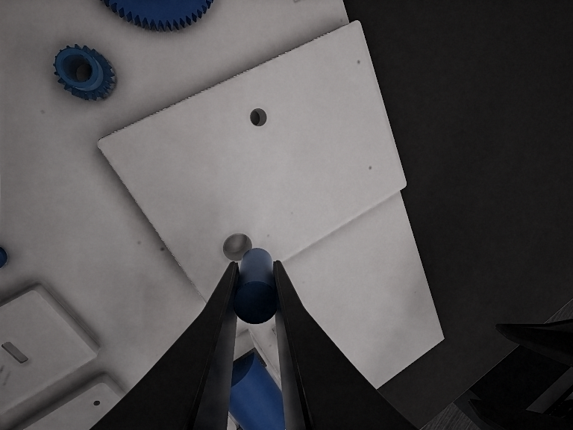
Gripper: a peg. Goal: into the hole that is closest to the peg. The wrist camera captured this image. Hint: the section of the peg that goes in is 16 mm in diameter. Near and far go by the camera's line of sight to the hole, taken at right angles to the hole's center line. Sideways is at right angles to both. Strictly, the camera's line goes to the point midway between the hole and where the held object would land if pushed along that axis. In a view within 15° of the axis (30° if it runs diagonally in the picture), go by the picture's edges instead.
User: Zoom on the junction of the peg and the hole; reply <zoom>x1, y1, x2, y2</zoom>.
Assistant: <zoom>200, 210, 330, 340</zoom>
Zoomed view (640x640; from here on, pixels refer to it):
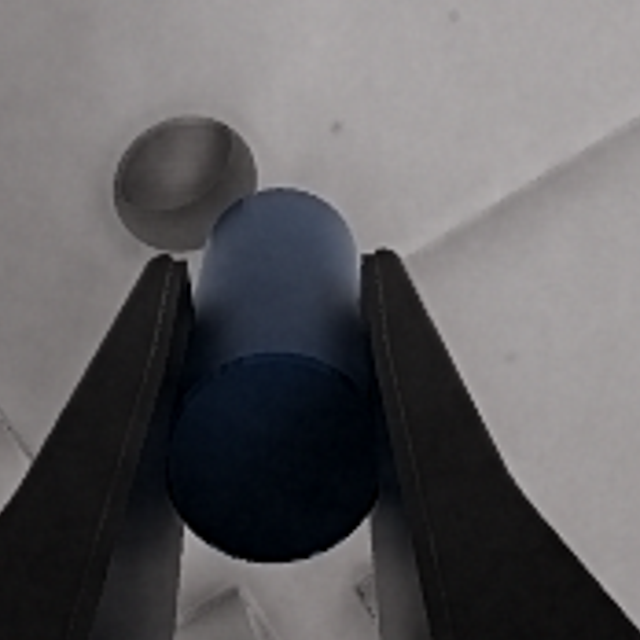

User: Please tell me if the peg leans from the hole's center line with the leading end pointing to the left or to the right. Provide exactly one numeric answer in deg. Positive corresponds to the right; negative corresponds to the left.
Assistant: 10

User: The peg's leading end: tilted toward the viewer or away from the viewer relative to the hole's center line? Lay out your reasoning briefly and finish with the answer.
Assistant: Leading end at (280, 261)
30 mm back along its center line: (278, 364)
If it were straight, that would be at (368, 397)
The difference has a component of 68.9 px toward the viewer
At about 10.04 px/mm, that's 68.9 / 10.04 = 6.9 mm
Its rear end leans asin(6.9 / 30) = 13° that way, so its leading end points away from the viewer
Answer: away

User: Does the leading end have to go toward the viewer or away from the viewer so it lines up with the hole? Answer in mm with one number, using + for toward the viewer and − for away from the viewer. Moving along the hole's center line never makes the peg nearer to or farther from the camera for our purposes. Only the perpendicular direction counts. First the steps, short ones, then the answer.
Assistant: Leading end at (280, 261), hole at (186, 185)
Gap along the axis ≈ 24.4 mm
Pushed straight in, it lands at (229, 181)
Its miss has a component of 18.6 px away from the viewer
Scale that way ≈ 7.76 px/mm
Offset = 18.6 / 7.76 = 2.4 mm
Answer: 2.4
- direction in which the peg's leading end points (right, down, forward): [-0.09, -0.14, 0.99]
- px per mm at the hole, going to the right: 8.7
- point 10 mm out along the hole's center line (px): (203, 216)
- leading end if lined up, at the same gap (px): (232, 267)
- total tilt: 16°
